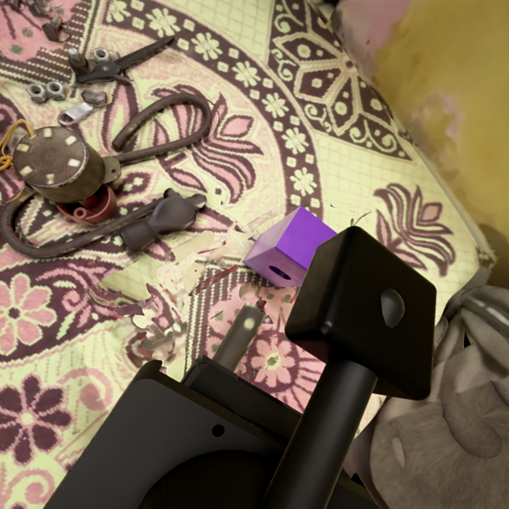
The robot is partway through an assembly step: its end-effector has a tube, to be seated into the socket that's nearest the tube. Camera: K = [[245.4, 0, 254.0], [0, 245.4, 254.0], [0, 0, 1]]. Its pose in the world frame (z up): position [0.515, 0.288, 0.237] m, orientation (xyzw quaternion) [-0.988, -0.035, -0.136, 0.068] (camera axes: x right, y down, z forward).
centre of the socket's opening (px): x=279, y=272
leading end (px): x=256, y=307
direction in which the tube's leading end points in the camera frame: [0.50, -0.80, 0.33]
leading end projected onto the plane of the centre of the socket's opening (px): x=277, y=272
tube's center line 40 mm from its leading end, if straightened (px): x=228, y=353
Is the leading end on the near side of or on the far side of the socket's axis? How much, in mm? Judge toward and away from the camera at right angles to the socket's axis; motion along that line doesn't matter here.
Unclear from this view: probably between 7 mm to the near side and 7 mm to the far side. I'd look again from closer, or from another side.
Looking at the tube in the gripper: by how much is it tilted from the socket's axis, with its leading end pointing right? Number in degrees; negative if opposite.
-1
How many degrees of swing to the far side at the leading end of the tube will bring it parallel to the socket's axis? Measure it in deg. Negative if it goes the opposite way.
-4
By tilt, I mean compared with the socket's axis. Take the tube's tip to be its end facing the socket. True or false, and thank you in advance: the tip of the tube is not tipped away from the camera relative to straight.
False
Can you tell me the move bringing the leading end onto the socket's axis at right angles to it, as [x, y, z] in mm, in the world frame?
[0.8, -0.5, 2.3]
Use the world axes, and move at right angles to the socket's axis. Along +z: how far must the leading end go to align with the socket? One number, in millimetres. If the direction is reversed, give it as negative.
2
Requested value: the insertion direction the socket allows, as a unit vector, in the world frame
[0.50, 0.86, 0.00]
